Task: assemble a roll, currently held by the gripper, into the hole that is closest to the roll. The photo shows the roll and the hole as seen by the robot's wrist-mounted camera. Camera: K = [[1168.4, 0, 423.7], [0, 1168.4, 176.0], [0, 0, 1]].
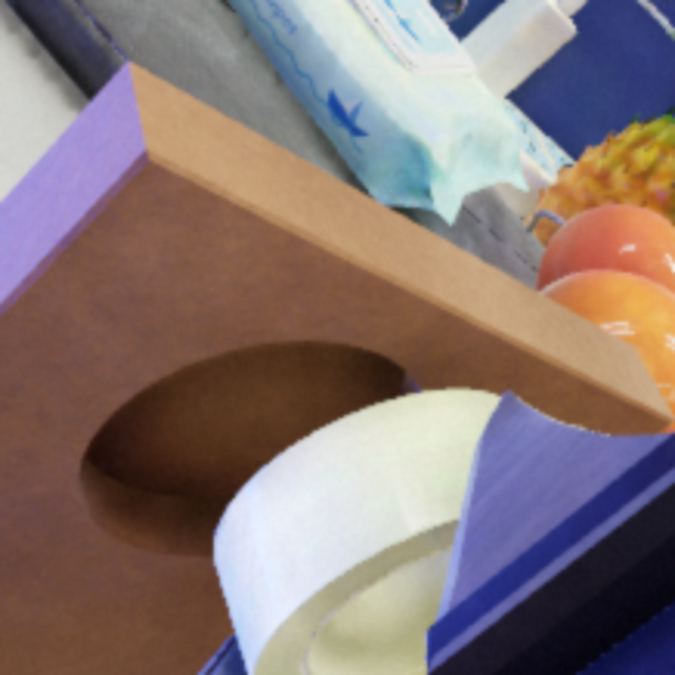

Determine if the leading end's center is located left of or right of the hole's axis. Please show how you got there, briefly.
Leading end at (377, 495), hole at (259, 456)
Gap along the axis ≈ 12.3 mm
Pushed straight in, it lands at (354, 423)
Its miss has a component of 100.3 px right
Scale that way ≈ 7.11 px/mm
Offset = 100.3 / 7.11 = 14.1 mm
Answer: Right

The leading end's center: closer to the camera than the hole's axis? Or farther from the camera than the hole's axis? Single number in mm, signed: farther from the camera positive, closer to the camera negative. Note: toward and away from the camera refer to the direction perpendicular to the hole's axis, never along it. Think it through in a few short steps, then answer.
Leading end at (377, 495), hole at (259, 456)
Gap along the axis ≈ 12.3 mm
Pushed straight in, it lands at (354, 423)
Its miss has a component of 3.3 px closer to the camera
Scale that way ≈ 4.1 px/mm
Offset = 3.3 / 4.1 = 0.8 mm
Answer: -0.8

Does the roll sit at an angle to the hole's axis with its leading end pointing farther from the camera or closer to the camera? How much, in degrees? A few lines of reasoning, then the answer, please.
Leading end at (377, 495)
10 mm back along its center line: (405, 559)
If it were straight, that would be at (398, 560)
The difference has a component of 2.4 px farther from the camera
At about 3.86 px/mm, that's 2.4 / 3.86 = 0.6 mm
Its tail end leans asin(0.6 / 10) = 3° that way, so its leading end points closer to the camera
Answer: 3° closer

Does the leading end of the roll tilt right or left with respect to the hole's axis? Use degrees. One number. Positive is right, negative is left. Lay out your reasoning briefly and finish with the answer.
Leading end at (377, 495)
10 mm back along its center line: (405, 559)
If it were straight, that would be at (398, 560)
The difference has a component of 7.9 px right
At about 7.74 px/mm, that's 7.9 / 7.74 = 1.0 mm
Its tail end leans asin(1.0 / 10) = 6° that way, so its leading end points left
Answer: -6
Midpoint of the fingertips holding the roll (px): (383, 520)
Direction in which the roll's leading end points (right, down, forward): [-0.39, -0.66, 0.64]
